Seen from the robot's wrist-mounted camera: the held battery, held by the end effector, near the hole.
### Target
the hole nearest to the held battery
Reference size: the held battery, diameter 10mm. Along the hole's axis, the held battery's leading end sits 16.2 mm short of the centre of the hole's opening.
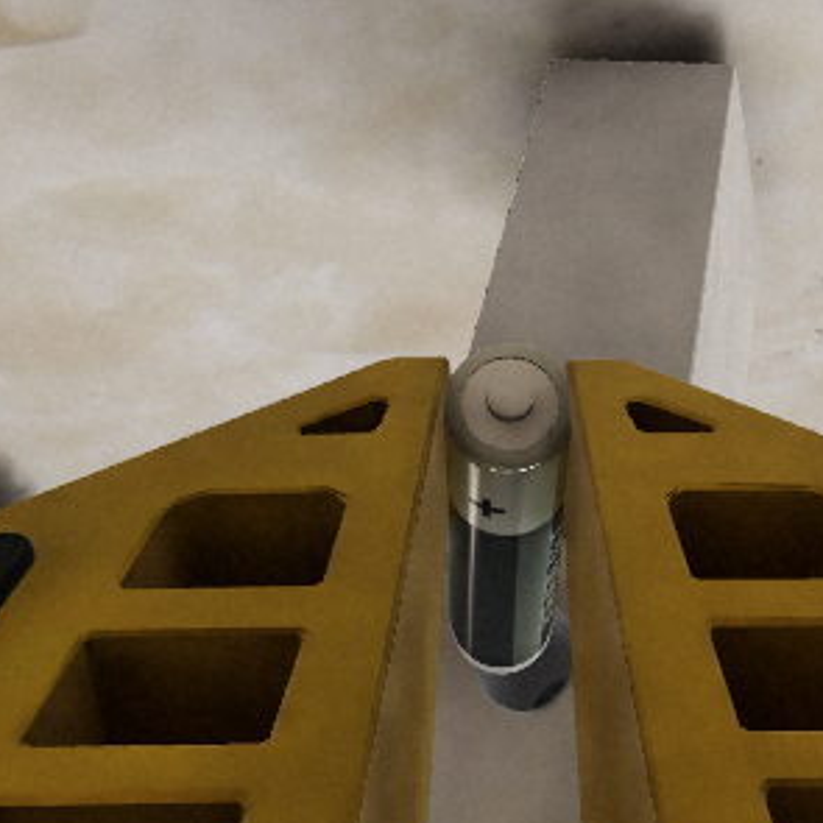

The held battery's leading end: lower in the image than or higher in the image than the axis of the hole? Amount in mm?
2.0 mm lower
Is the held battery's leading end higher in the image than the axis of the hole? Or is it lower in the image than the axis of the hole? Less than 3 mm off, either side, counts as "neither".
neither
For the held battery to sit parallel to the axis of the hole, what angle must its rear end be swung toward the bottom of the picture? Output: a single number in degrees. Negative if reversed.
0
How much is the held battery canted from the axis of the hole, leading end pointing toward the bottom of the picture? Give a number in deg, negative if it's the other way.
0
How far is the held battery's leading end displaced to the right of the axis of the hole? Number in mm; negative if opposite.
1.1
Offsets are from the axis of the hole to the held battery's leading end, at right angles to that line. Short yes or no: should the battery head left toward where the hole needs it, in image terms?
Yes
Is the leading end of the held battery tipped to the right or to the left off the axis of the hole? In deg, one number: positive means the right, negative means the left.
-14
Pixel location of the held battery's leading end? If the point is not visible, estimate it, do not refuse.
(501, 620)
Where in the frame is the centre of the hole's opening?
(525, 654)
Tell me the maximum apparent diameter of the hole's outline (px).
111
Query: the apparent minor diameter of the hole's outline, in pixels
96
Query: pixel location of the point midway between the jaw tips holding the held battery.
(507, 418)
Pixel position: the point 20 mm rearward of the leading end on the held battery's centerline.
(504, 533)
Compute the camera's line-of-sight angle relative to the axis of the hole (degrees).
21
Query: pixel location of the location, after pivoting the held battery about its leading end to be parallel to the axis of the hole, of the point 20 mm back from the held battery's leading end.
(449, 537)
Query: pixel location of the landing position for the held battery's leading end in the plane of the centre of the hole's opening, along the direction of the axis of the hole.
(535, 674)
